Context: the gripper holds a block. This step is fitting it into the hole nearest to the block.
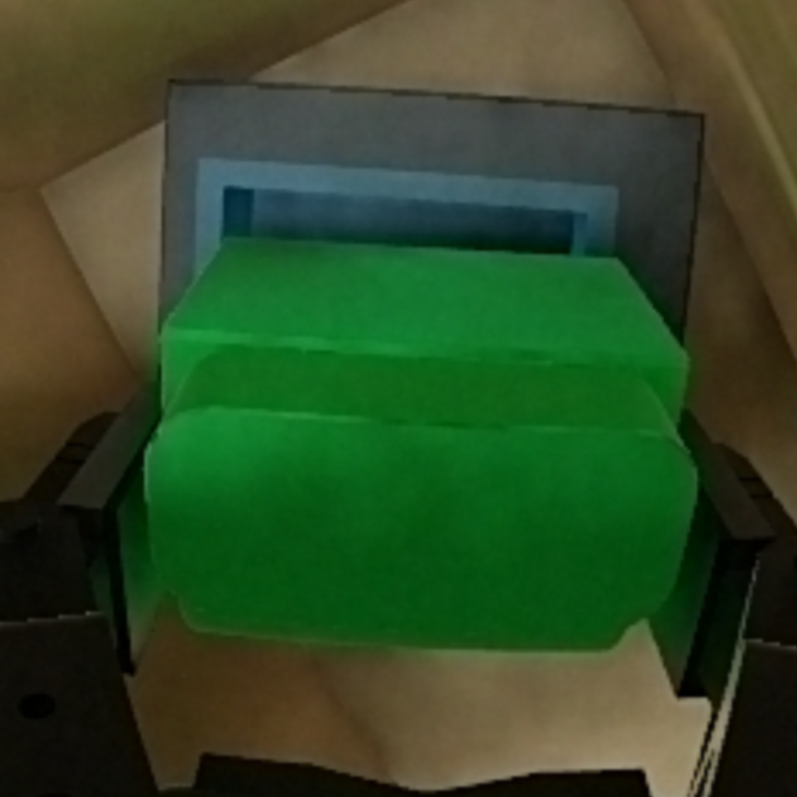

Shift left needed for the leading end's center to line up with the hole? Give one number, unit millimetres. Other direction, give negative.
+5.7
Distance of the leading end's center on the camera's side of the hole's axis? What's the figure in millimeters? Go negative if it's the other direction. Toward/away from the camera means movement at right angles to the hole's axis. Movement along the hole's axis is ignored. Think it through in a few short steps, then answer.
Leading end at [412, 418], hole at [391, 371]
Gap along the axis ≈ 9.0 mm
Pushed straight in, it lands at [416, 402]
Its miss has a component of 22.1 px away from the camera
Scale that way ≈ 5.55 px/mm
Offset = 22.1 / 5.55 = 4.0 mm
=> -4.0
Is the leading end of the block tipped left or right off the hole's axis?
left
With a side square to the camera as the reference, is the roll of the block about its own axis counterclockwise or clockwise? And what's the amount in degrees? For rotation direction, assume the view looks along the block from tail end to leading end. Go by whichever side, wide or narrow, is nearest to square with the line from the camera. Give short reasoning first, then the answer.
Across its leading end, its midline runs from [227, 406] to [595, 426]
Square to the camera, that would run from [227, 415] to [596, 416]
So it's rolled about 3° clockwise
=> clockwise, 3 degrees
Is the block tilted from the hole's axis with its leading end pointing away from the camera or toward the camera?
toward
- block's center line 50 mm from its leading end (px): [410, 620]
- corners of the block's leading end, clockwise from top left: [225, 236], [619, 258], [570, 566], [231, 548]
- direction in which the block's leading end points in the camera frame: [0.03, -0.28, 0.96]
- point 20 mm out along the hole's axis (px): [377, 406]
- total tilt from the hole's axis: 10 degrees
